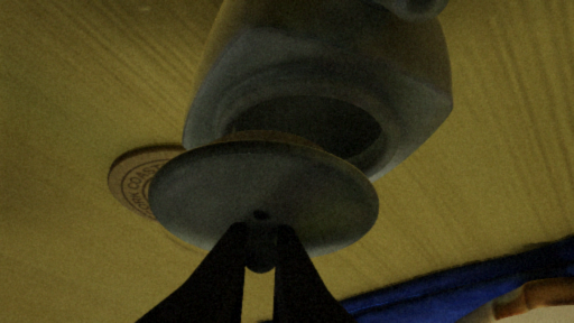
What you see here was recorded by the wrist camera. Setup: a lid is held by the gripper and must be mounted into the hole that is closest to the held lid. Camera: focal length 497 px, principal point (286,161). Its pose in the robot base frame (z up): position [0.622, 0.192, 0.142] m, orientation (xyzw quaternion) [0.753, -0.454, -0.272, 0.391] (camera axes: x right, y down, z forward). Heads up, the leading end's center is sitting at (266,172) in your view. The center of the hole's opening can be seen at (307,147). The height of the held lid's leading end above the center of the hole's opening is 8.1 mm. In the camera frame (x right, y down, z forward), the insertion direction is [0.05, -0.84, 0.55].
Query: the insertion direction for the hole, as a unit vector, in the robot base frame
[0.00, 0.00, -1.00]
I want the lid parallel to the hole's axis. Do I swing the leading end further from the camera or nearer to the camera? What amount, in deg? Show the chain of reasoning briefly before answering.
Leading end at (266,172)
20 mm back along its center line: (261,244)
If it were straight, that would be at (259,244)
The difference has a component of 0.6 px nearer to the camera
At about 1.74 px/mm, that's 0.6 / 1.74 = 0.3 mm
Its back end leans asin(0.3 / 20) = 1° that way, so its leading end points further from the camera
So: 1° nearer
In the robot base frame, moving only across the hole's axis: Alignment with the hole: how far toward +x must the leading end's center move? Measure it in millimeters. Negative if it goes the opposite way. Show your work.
Move to the right ≈ 10.2 mm, along [0.41, -0.91, 0.00]
Move further from the camera ≈ -0.7 mm, along [-0.91, -0.41, 0.00]
x: 10.2 × 0.41 + -0.7 × -0.91 = 4.8 mm
So: 4.8
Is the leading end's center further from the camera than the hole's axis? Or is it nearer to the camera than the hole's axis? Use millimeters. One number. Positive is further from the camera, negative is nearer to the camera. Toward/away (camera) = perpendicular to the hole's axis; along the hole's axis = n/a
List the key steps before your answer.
Leading end at (266,172), hole at (307,147)
Gap along the axis ≈ 8.1 mm
Pushed straight in, it lands at (268,146)
Its miss has a component of 1.6 px further from the camera
Scale that way ≈ 2.16 px/mm
Offset = 1.6 / 2.16 = 0.7 mm
So: 0.7
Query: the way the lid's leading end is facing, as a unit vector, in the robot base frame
[-0.02, 0.01, -1.00]
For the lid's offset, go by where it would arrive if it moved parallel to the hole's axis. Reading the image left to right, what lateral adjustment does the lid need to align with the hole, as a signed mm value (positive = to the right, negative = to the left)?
+10.2 mm
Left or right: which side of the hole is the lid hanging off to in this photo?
left
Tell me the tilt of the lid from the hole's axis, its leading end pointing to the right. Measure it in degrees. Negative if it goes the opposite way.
-1
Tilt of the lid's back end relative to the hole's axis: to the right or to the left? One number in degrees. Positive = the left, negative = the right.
-1
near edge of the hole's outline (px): (313,96)
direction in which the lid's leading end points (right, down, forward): [0.04, -0.83, 0.56]
